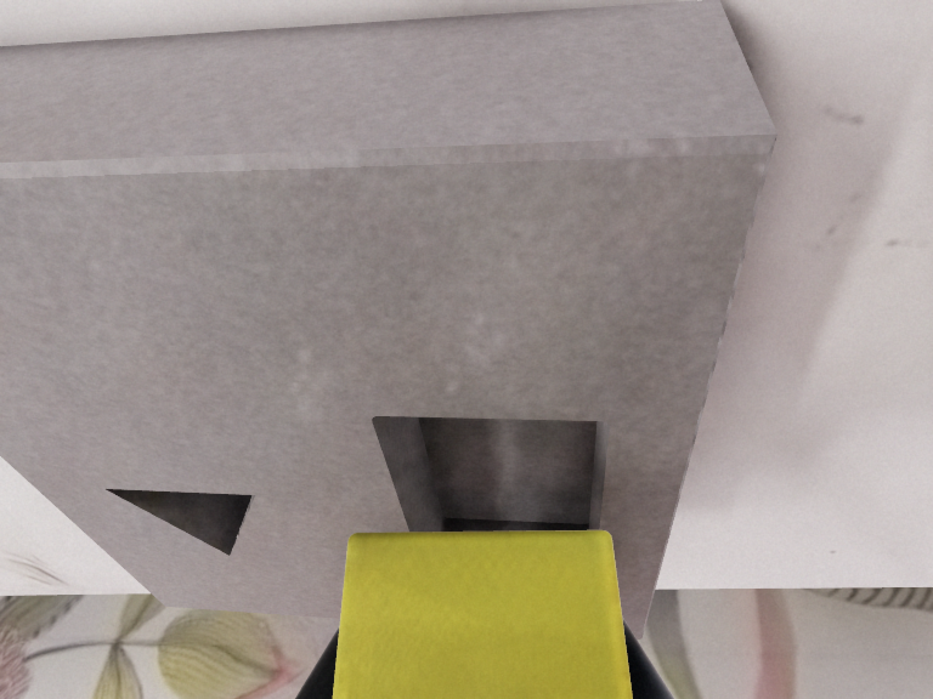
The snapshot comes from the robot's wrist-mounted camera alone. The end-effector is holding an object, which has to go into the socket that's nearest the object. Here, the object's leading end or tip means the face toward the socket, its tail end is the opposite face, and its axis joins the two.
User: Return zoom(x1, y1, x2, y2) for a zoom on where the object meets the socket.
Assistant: zoom(240, 149, 790, 699)
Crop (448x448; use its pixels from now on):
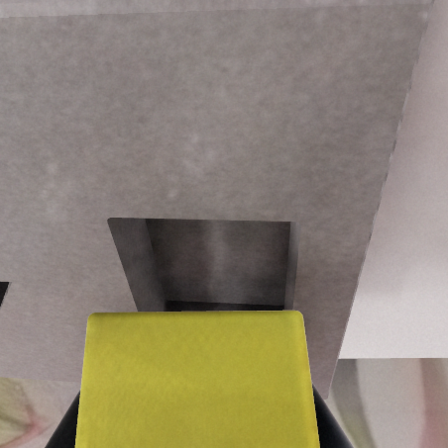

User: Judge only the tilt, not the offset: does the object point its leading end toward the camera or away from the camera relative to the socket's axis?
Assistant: toward

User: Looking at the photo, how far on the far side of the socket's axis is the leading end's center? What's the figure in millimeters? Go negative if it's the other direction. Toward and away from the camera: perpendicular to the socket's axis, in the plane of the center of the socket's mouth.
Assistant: -0.1

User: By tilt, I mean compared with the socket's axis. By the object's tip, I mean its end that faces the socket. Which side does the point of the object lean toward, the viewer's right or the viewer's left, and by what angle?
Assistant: The viewer's left, 6°

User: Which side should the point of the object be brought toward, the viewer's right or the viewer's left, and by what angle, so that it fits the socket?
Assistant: The viewer's right, 6°

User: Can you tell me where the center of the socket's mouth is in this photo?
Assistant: (212, 310)

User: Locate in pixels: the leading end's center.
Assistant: (195, 360)

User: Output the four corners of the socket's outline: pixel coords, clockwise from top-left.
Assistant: (105, 217), (301, 221), (286, 374), (156, 365)

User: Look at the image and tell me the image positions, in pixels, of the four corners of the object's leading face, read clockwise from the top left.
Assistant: (86, 310), (303, 307), (261, 391), (130, 392)

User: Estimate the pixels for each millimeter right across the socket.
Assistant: 5.1

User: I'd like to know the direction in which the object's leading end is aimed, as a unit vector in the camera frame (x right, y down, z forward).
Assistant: [0.00, -0.83, 0.55]

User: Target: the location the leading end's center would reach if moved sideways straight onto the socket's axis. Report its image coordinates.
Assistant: (208, 362)

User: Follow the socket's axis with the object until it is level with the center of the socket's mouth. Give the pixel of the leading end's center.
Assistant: (200, 308)
